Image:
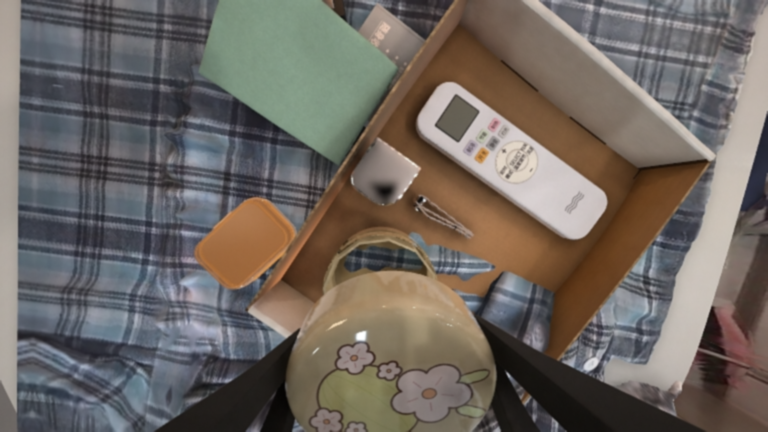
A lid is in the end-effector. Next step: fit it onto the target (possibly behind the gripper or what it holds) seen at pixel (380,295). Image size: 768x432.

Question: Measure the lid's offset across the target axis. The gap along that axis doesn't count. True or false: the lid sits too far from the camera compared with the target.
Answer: True

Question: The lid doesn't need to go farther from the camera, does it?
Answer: No, it doesn't.

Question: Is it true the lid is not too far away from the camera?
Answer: No

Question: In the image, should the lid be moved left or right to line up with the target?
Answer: Left

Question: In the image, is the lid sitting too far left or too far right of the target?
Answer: Right

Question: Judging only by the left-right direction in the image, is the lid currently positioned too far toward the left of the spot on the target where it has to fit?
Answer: No

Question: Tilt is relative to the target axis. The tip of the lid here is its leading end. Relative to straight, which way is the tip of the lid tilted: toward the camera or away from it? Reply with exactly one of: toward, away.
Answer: toward

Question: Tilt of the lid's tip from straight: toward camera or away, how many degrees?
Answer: Toward, 12°
